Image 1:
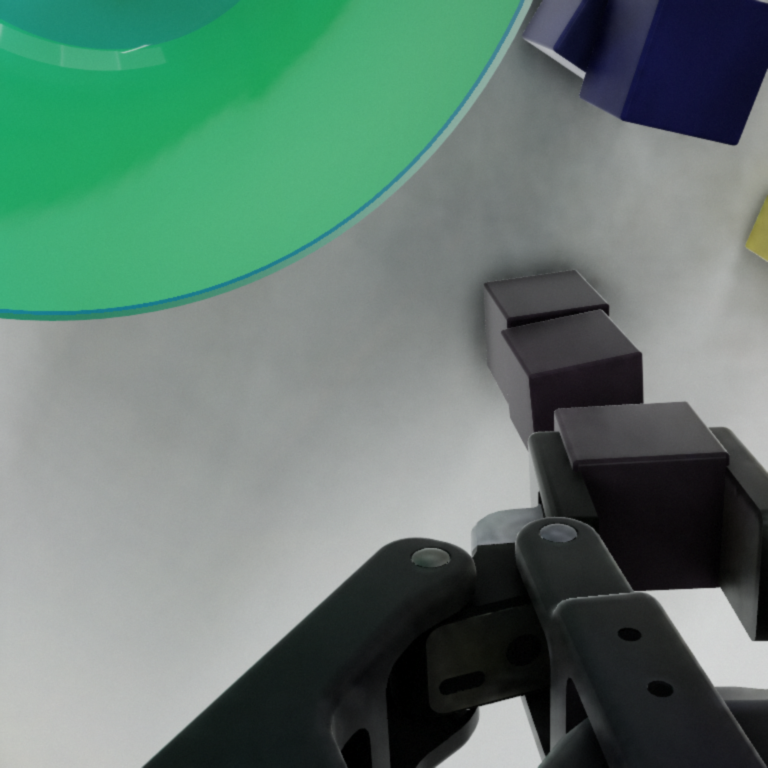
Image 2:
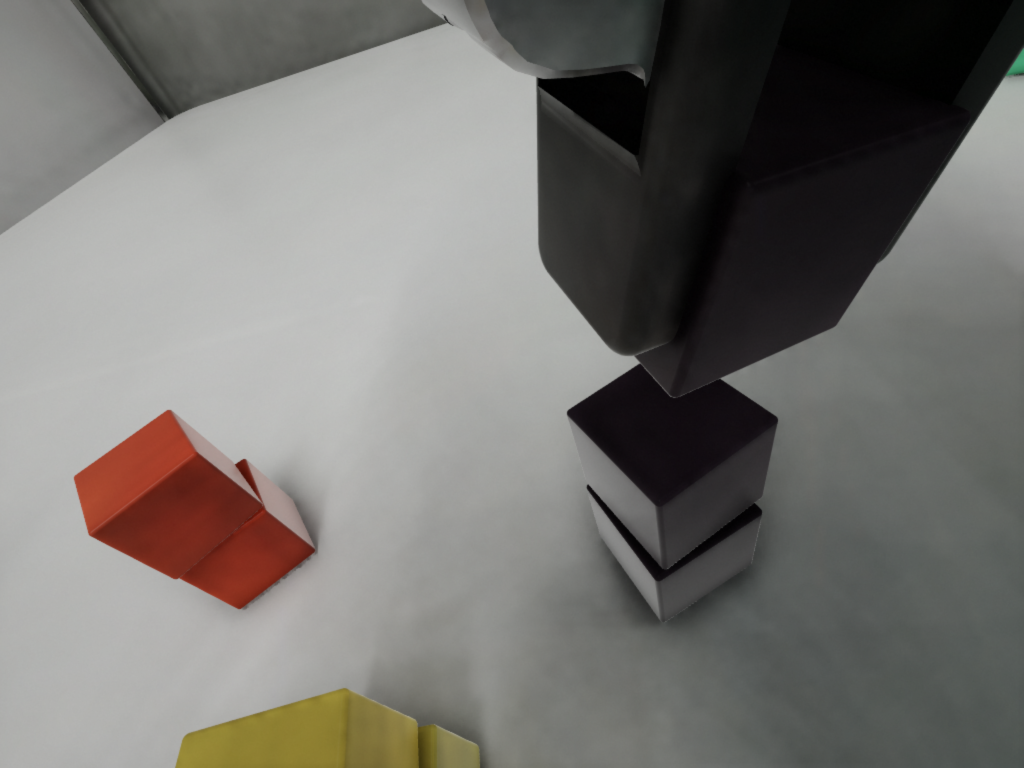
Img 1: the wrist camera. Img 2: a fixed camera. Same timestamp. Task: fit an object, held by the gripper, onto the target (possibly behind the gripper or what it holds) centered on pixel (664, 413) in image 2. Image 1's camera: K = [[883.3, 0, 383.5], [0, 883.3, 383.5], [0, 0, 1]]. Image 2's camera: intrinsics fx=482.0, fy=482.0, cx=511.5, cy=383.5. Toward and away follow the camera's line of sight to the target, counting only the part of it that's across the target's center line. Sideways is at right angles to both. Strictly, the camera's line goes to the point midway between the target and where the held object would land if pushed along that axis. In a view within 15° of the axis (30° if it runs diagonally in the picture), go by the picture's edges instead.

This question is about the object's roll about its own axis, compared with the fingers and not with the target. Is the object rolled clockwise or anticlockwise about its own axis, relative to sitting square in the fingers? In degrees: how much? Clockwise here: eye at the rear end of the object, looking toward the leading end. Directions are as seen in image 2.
Anticlockwise, 1°
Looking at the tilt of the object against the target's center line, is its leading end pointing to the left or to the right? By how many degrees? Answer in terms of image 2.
Left, 13°
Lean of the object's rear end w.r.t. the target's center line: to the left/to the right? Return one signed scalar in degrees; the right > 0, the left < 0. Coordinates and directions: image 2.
13
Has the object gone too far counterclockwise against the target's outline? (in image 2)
No
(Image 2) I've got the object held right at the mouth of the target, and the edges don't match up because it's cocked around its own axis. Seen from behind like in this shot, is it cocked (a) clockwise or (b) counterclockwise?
a
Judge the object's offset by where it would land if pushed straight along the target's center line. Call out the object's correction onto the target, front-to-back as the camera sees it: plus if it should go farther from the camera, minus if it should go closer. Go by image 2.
+0.9 mm
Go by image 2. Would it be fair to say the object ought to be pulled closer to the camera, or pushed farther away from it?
pushed
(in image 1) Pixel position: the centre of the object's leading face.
[620, 464]
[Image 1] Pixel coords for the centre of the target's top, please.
[589, 414]
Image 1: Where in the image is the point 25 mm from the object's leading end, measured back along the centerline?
[650, 525]
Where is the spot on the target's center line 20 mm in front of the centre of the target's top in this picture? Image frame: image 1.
[623, 462]
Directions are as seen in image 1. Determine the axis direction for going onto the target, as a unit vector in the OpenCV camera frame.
[-0.13, -0.46, 0.88]
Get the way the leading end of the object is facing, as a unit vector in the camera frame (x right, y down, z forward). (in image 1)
[0.05, -0.33, 0.94]
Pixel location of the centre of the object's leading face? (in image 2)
[689, 301]
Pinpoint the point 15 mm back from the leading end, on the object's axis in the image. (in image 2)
[722, 197]
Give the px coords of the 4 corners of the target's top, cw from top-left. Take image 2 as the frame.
[563, 410], [669, 341], [782, 416], [658, 507]
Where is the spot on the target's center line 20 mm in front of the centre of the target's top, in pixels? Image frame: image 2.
[659, 327]
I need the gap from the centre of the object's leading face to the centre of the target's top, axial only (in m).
0.0251 m
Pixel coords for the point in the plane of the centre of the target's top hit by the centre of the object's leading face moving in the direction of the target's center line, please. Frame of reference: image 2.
[689, 417]
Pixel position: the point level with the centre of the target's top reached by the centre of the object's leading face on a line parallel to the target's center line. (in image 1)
[578, 403]
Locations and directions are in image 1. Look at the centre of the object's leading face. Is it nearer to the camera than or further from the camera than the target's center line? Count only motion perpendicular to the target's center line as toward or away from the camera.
Nearer
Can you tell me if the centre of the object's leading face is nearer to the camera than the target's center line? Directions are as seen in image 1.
Yes
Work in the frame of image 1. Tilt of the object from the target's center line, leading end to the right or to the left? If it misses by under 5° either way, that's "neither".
neither
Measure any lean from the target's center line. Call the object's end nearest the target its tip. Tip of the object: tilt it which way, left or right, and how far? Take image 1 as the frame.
4° to the left
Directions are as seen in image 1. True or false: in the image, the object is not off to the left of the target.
False
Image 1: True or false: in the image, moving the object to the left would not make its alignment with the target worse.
False
